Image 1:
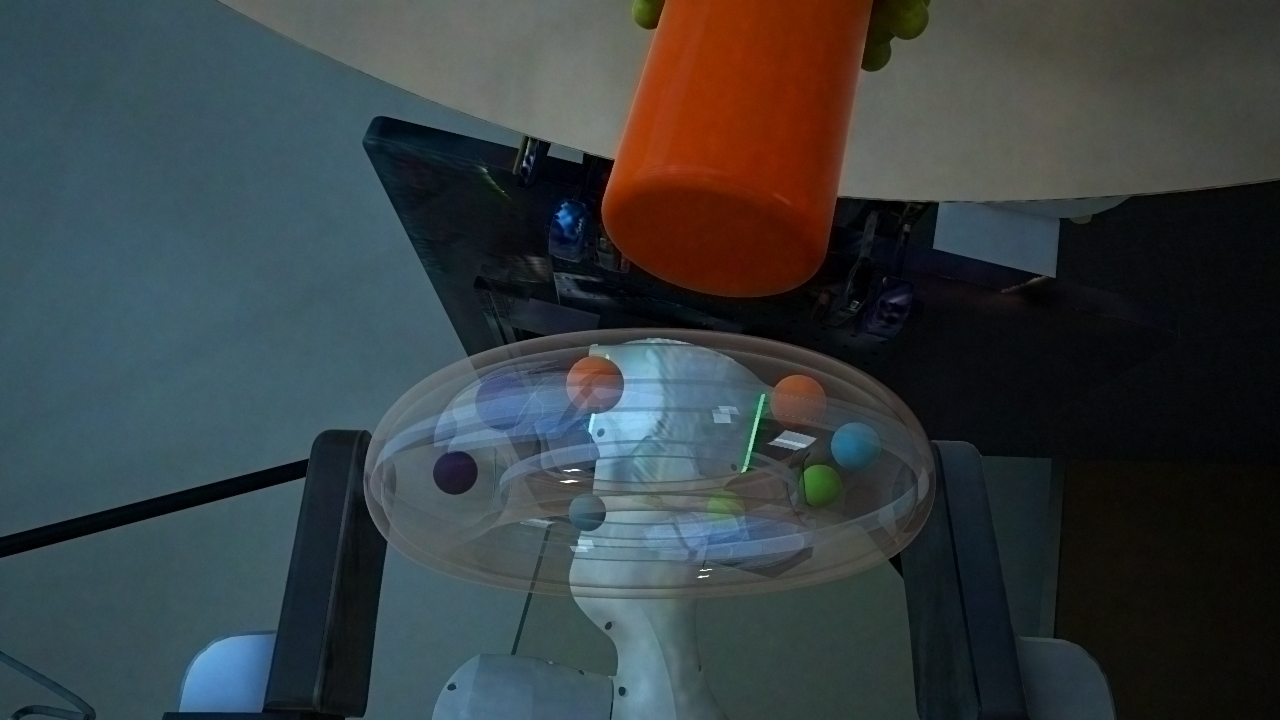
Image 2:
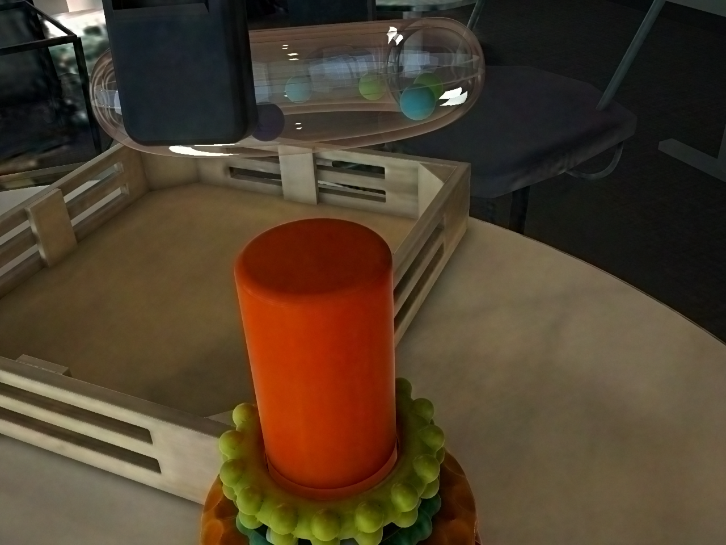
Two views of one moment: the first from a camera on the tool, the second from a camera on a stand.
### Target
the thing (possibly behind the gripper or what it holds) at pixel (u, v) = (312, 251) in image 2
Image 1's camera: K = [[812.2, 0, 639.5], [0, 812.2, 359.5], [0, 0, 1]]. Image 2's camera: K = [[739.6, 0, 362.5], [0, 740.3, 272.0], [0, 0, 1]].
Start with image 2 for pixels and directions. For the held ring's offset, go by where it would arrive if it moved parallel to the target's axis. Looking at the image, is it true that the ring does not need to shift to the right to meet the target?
No
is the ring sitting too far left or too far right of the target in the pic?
too far left
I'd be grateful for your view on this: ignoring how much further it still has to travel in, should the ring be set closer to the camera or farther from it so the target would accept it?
farther
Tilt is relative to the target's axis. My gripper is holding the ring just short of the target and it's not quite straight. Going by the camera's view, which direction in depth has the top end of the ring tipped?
Away from the camera
